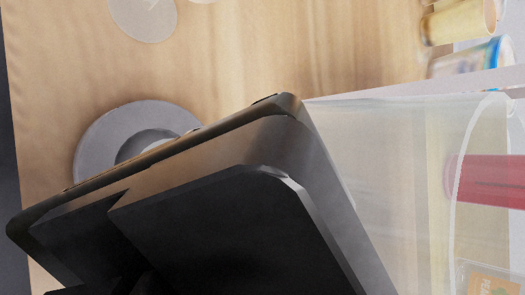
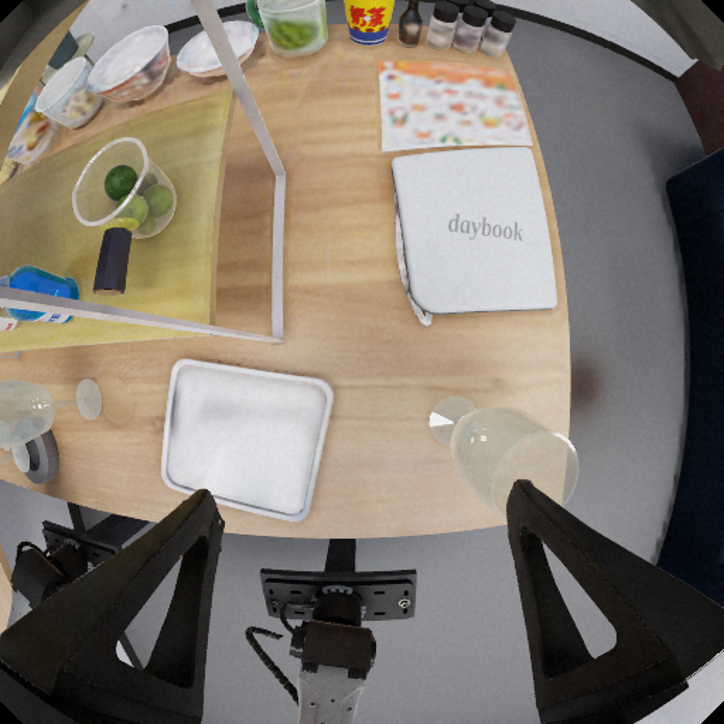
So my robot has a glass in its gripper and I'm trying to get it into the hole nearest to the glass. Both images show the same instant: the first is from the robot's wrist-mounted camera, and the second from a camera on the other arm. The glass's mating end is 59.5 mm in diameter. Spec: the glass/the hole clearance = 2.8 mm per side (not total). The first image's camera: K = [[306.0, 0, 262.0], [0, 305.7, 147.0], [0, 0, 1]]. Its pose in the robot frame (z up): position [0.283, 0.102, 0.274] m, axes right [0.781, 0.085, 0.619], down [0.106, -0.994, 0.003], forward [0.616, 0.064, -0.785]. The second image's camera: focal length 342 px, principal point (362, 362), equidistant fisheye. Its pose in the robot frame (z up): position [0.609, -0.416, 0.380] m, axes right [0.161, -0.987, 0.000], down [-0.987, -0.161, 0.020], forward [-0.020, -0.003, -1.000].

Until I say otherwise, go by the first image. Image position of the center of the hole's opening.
(157, 168)
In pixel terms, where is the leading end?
(172, 178)
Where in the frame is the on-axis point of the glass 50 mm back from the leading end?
(203, 183)
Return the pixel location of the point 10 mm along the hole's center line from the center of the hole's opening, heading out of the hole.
(162, 169)
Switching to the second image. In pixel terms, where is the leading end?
(20, 454)
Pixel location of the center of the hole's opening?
(29, 451)
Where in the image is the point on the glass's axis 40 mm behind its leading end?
(2, 459)
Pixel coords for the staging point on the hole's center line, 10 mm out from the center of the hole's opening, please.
(25, 453)
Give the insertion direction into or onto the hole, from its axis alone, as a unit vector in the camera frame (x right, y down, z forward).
[0.00, -0.02, 1.00]
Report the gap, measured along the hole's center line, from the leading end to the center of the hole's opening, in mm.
24.4 mm
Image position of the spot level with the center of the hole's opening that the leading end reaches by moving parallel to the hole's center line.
(30, 451)
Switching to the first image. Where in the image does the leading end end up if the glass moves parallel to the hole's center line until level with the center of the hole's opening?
(160, 175)
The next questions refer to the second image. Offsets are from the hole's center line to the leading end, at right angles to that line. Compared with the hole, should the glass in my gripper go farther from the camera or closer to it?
It should go farther from the camera.
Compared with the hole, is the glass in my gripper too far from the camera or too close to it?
It's too close to the camera.
